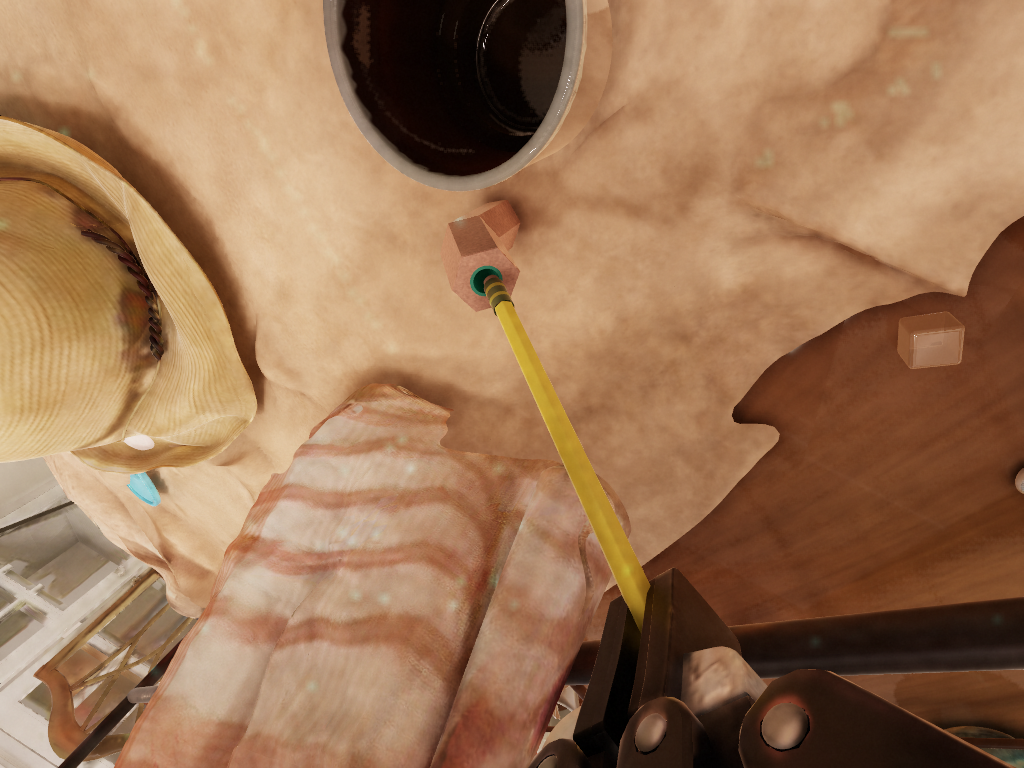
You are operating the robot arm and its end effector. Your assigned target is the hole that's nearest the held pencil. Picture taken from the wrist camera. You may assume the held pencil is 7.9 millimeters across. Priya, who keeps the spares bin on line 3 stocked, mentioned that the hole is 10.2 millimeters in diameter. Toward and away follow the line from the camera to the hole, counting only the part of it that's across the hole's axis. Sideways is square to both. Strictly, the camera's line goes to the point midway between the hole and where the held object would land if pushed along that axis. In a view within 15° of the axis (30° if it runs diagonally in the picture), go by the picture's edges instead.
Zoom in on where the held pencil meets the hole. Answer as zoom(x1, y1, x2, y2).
zoom(430, 240, 530, 340)
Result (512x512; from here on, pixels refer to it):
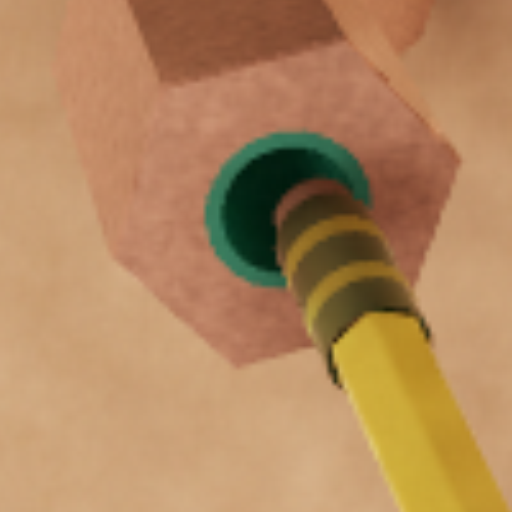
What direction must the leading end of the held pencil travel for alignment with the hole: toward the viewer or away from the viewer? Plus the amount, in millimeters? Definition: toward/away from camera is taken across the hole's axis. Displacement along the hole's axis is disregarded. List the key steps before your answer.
Leading end at (311, 206), hole at (288, 211)
Gap along the axis ≈ 1.2 mm
Pushed straight in, it lands at (308, 200)
Its miss has a component of 1.5 px toward the viewer
Scale that way ≈ 12.09 px/mm
Offset = 1.5 / 12.09 = 0.1 mm
Final answer: Away, 0.1 mm
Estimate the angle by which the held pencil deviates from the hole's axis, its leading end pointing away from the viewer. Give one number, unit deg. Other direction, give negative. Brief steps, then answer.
If it were straight, the held pencil would be seen about 27° from end-on
It's seen about 39° from end-on
Its rear end leans 39 - 27 = 12° away from the viewer, so its leading end points toward the viewer
Final answer: -12
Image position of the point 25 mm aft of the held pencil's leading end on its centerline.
(410, 418)
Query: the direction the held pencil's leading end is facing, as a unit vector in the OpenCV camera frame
[-0.30, -0.72, 0.63]
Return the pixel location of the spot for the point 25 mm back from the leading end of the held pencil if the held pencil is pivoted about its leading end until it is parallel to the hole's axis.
(387, 364)
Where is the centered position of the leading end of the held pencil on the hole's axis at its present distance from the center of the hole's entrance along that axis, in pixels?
(291, 218)
